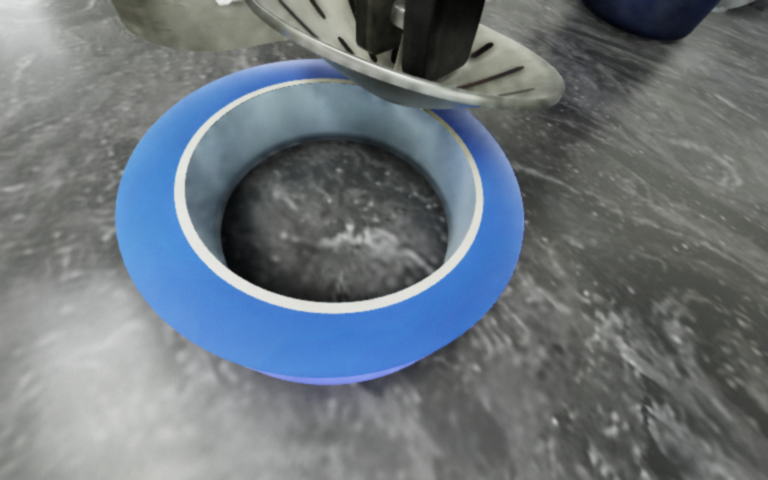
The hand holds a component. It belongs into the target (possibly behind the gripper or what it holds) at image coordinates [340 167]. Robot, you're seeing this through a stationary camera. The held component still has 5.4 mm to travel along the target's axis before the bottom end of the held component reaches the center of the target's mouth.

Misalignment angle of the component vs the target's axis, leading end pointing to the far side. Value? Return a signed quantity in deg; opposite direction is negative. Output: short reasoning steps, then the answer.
If it were straight, the component would be seen about 58° from end-on
It's seen about 71° from end-on
Its top leans 71 - 58 = 13° to the far side, so its leading end points to the near side
Answer: -13
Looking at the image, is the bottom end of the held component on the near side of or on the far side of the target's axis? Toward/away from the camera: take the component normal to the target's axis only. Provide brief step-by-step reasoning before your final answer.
Leading end at (398, 91), target at (340, 167)
Gap along the axis ≈ 5.4 mm
Pushed straight in, it lands at (395, 107)
Its miss has a component of 67.1 px to the far side
Scale that way ≈ 2.26 px/mm
Offset = 67.1 / 2.26 = 29.7 mm
Answer: Far side
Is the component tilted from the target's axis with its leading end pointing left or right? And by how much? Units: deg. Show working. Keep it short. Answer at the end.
Leading end at (398, 91)
10 mm back along its center line: (407, 56)
If it were straight, that would be at (404, 59)
The difference has a component of 3.5 px right
At about 3.48 px/mm, that's 3.5 / 3.48 = 1.0 mm
Its top leans asin(1.0 / 10) = 6° that way, so its leading end points left
Answer: Left, 6 degrees
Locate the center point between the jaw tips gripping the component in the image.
(411, 54)
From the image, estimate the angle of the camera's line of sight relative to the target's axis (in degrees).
44 degrees
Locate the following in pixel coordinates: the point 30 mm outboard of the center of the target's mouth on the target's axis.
(341, 53)
